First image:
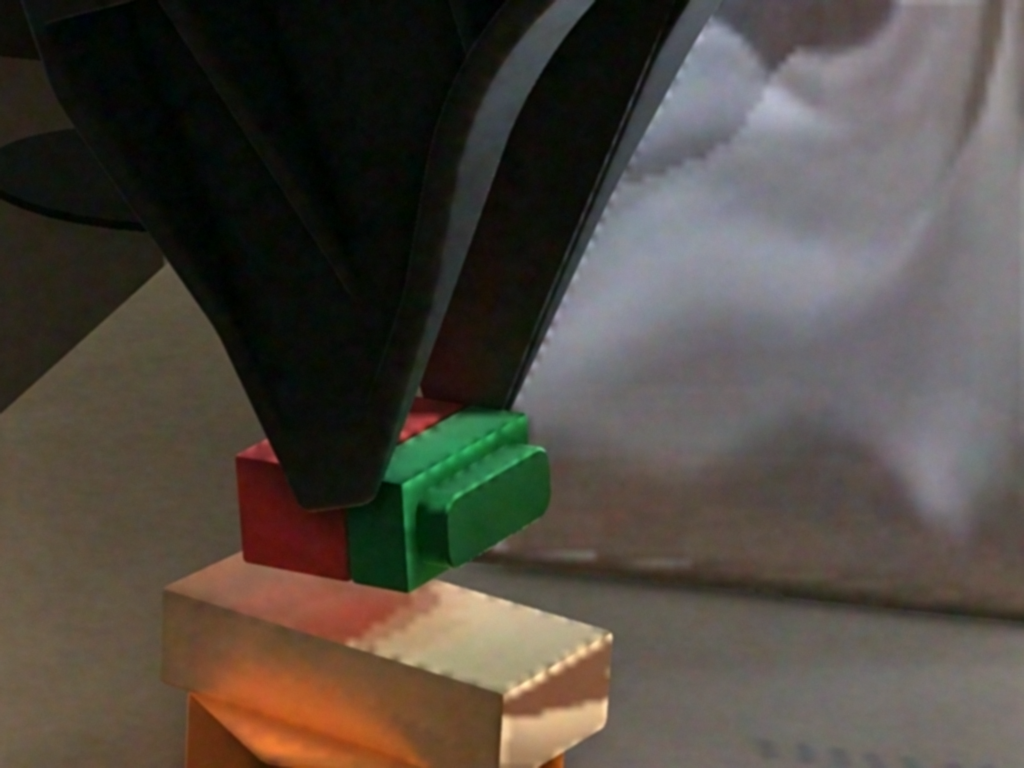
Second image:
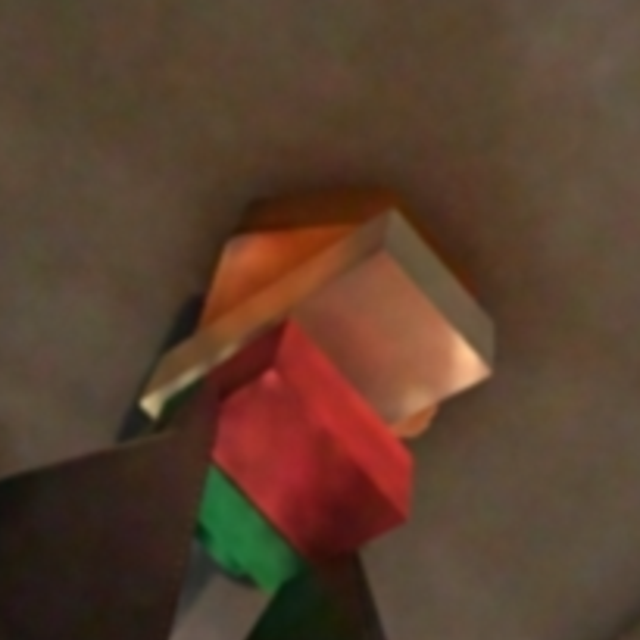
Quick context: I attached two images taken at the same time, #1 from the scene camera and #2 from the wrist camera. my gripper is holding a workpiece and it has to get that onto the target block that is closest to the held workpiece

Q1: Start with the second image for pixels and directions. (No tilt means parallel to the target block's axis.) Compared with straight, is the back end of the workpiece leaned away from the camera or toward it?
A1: Toward the camera

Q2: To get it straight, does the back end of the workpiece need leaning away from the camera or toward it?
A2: Away from the camera

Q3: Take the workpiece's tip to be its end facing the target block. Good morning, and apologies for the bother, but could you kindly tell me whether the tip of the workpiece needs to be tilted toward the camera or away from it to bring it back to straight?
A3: Toward

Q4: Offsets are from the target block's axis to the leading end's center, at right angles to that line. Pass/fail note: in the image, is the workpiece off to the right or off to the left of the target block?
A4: Off to the left
